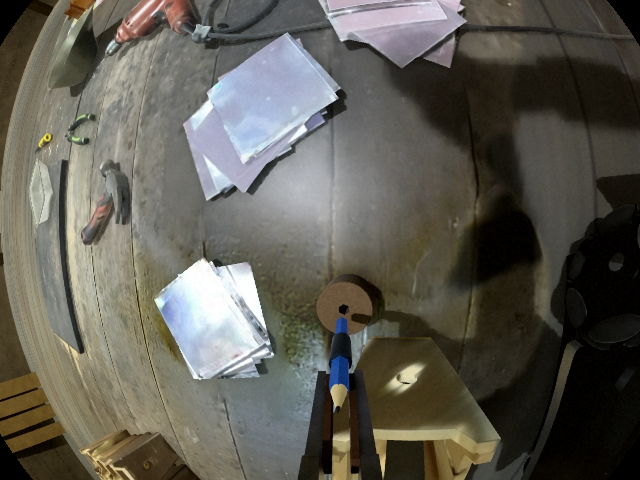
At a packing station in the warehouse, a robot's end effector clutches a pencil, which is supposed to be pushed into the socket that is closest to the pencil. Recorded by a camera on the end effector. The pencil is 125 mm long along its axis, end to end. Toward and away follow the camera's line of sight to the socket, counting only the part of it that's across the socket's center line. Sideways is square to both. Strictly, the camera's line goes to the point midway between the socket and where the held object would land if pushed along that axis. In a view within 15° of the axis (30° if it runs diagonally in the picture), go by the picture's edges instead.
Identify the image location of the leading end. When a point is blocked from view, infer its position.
(342, 322)

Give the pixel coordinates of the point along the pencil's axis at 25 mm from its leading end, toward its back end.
(341, 331)

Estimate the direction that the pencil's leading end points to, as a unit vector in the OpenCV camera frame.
[0.09, 0.05, 0.99]

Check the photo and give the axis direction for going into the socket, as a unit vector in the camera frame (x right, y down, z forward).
[0.24, -0.07, 0.97]

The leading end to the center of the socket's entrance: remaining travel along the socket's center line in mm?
25.3 mm

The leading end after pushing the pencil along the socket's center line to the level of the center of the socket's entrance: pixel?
(346, 311)

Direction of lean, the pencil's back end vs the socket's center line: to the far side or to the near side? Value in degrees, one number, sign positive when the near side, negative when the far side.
10

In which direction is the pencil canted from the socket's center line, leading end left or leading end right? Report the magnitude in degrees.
5 degrees left

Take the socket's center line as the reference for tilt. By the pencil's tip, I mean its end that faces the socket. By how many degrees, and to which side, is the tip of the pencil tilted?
5° to the left

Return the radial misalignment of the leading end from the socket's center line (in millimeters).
3.1
